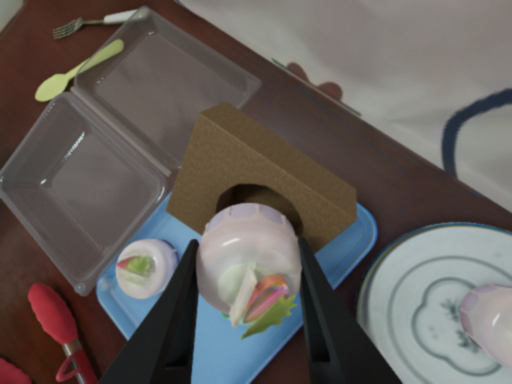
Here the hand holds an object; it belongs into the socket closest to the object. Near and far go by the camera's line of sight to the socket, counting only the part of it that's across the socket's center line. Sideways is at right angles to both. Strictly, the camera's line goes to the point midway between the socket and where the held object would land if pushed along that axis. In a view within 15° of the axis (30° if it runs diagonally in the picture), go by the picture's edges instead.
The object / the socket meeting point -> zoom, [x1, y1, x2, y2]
[170, 120, 390, 340]
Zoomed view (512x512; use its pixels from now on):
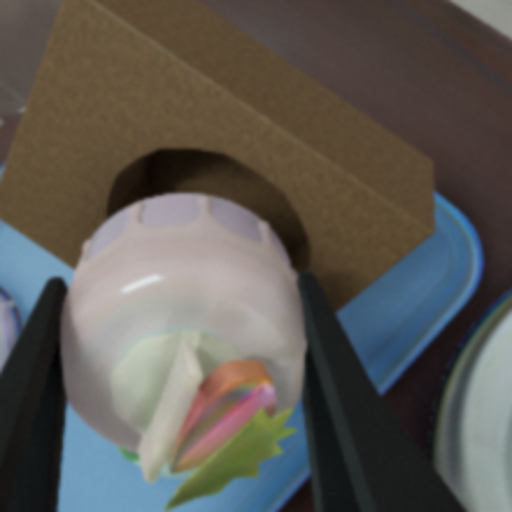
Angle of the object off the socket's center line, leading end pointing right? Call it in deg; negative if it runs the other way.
-16
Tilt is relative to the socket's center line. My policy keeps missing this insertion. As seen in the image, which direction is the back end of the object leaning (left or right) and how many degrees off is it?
Right, 16 degrees
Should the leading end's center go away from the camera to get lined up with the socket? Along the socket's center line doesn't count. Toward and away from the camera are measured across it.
no
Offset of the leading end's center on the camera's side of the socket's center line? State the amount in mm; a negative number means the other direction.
-7.5
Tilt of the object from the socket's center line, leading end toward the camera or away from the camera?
away
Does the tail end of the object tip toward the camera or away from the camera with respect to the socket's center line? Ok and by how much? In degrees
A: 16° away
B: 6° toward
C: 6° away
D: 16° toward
D
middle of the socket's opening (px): [202, 242]
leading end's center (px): [185, 289]
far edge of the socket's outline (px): [170, 304]
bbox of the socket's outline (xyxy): [106, 148, 310, 321]
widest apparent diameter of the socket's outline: 218 px
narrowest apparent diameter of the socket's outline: 156 px
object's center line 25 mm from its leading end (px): [184, 347]
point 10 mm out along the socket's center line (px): [191, 262]
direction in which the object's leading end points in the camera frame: [-0.02, -0.40, 0.92]
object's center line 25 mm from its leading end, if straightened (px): [152, 353]
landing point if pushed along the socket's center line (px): [200, 259]
